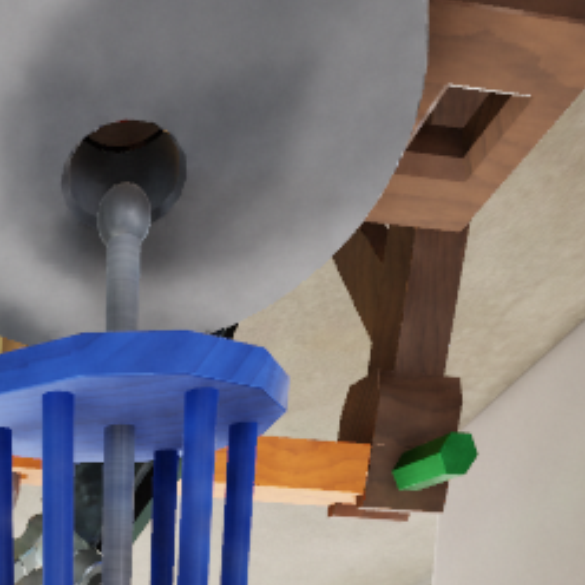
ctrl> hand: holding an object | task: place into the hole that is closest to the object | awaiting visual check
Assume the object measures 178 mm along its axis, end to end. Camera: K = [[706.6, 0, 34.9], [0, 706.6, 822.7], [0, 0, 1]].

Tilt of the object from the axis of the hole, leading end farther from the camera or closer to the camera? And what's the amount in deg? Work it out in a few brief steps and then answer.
If it were straight, the object would be seen about 48° from end-on
It's seen about 64° from end-on
Its back end leans 64 - 48 = 16° farther from the camera, so its leading end points closer to the camera
Answer: 16 degrees closer
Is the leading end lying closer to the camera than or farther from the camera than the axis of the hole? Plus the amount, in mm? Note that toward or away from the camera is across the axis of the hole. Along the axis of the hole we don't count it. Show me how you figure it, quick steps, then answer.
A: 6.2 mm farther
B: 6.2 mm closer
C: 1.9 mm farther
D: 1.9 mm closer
Leading end at (124, 186), hole at (123, 180)
Gap along the axis ≈ 2.5 mm
Pushed straight in, it lands at (124, 168)
Its miss has a component of 11.8 px closer to the camera
Scale that way ≈ 6.12 px/mm
Offset = 11.8 / 6.12 = 1.9 mm
Answer: D
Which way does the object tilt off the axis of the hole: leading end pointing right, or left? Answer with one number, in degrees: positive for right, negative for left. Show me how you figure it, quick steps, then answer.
Leading end at (124, 186)
50 mm back along its center line: (117, 548)
If it were straight, that would be at (122, 526)
The difference has a component of 4.9 px left
At about 6.43 px/mm, that's 4.9 / 6.43 = 0.8 mm
Its back end leans asin(0.8 / 50) = 1° that way, so its leading end points right
Answer: +1
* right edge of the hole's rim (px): (182, 174)
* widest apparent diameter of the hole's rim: 118 px
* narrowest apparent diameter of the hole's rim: 101 px
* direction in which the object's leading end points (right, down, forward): [-0.01, -0.96, -0.27]
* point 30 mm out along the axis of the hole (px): (122, 381)
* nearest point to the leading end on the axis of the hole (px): (123, 197)
